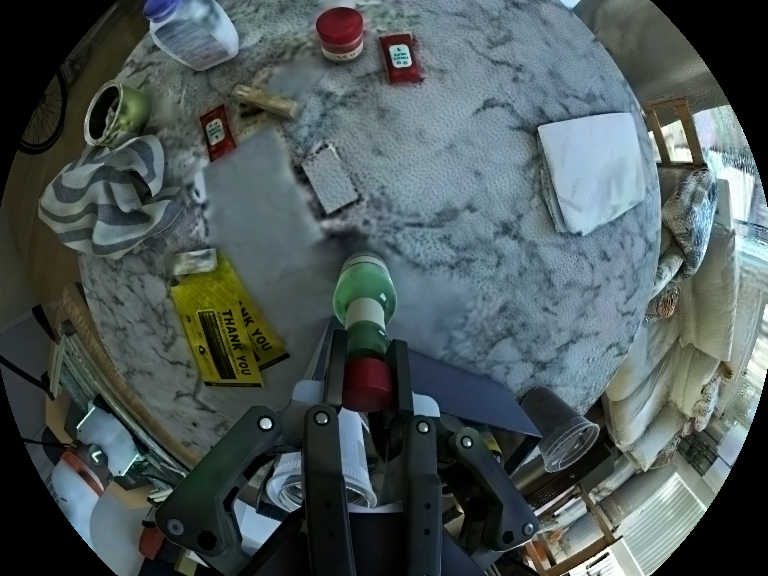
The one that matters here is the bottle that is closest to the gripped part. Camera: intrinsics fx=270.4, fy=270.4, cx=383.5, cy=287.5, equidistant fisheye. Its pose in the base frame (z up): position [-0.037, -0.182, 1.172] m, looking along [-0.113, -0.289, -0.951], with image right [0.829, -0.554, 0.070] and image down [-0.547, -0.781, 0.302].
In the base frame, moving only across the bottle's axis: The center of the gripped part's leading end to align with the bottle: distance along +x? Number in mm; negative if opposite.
+0.4
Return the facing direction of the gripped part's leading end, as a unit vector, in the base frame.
[0.19, 0.27, -0.94]
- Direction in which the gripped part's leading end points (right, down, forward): [-0.05, -0.60, 0.80]
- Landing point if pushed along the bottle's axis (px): [364, 364]
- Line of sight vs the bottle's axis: 34 deg
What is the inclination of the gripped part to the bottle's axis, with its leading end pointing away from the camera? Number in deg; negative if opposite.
-19
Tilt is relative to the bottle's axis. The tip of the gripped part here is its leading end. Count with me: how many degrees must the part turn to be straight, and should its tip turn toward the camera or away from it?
19 degrees, away from the camera.
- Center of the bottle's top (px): [365, 364]
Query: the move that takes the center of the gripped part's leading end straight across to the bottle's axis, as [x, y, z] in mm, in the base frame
[0.4, 0.1, 0.0]
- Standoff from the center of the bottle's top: 6.9 mm
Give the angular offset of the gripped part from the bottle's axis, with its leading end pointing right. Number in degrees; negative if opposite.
0
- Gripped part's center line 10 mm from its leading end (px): [364, 391]
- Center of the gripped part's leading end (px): [364, 373]
